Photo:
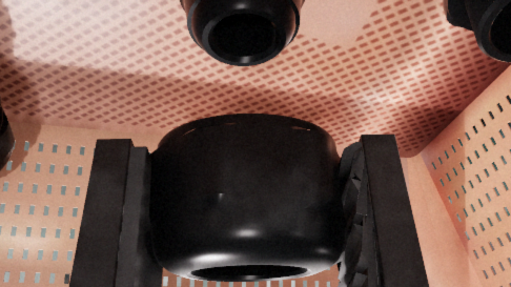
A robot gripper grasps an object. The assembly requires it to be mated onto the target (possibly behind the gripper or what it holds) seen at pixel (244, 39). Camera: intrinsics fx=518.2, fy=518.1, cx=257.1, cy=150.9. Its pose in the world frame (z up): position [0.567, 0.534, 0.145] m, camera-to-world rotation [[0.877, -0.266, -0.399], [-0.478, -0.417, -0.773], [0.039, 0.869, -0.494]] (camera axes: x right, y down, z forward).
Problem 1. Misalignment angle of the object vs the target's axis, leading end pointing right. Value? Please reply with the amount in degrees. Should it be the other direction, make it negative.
+1

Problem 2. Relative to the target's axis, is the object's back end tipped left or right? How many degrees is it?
Left, 1 degree
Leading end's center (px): [246, 149]

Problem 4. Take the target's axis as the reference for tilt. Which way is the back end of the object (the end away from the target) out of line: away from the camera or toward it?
Away from the camera

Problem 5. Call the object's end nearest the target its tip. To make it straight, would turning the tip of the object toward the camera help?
No

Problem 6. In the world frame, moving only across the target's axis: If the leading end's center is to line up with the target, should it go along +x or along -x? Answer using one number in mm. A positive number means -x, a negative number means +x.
-1.9
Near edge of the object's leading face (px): [245, 112]

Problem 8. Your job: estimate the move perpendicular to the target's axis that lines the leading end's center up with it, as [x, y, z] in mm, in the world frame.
[1.9, 3.0, 0.0]

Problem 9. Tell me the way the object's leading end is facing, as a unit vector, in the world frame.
[0.08, 0.13, -0.99]
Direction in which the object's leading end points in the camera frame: [-0.03, -0.94, 0.35]
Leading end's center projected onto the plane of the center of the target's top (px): [243, 49]

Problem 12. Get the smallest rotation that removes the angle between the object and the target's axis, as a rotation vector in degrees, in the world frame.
[-7, 5, 0]

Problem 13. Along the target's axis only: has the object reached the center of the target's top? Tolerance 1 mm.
No

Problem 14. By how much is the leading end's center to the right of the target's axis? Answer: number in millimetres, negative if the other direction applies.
-0.2

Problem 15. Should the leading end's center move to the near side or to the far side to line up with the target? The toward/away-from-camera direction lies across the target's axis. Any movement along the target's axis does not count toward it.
Near side

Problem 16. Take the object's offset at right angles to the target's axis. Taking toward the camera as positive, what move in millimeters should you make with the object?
3.5 mm

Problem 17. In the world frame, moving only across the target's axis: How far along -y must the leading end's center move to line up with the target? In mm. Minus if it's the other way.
-3.0
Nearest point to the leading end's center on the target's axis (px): [247, 141]
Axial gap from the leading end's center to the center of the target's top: 28.1 mm
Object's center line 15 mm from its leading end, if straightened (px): [249, 213]
